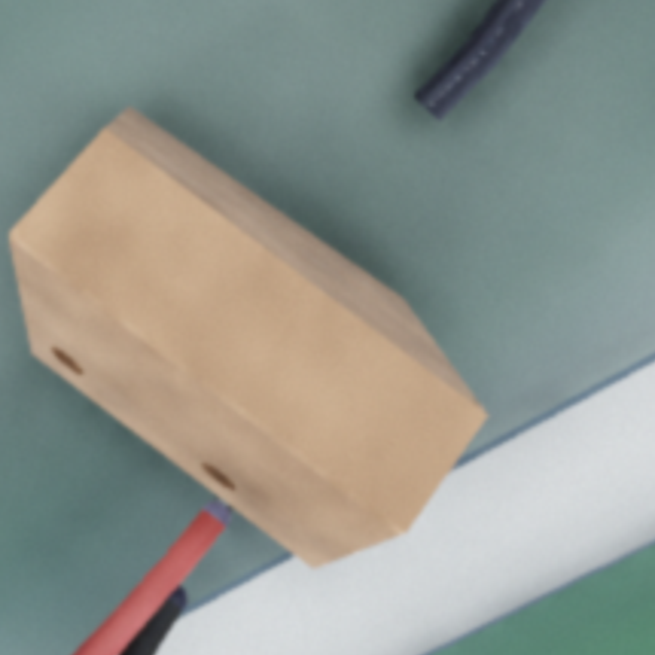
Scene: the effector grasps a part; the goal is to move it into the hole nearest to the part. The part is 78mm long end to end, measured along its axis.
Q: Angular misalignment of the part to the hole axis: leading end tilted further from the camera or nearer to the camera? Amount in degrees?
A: Nearer, 1.3 deg

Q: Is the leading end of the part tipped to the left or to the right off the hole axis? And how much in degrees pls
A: Left, 0.5 deg

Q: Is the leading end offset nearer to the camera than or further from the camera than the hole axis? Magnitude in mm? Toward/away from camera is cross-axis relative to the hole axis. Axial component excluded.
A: Can't tell exactly from this view: somewhere between 5.0 mm nearer and 5.0 mm further. I'd look again from closer, or from another side.

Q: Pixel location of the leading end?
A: [224, 504]

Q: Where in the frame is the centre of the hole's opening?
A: [218, 476]

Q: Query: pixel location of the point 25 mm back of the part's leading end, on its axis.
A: [133, 626]

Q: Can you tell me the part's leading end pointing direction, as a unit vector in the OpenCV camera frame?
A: [0.59, -0.78, 0.21]

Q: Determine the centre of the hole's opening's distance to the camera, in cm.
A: 15.9 cm

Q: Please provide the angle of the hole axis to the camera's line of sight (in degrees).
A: 76.7 deg

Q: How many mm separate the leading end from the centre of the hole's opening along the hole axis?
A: 4.0 mm

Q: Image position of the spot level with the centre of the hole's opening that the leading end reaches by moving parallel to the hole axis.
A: [238, 486]
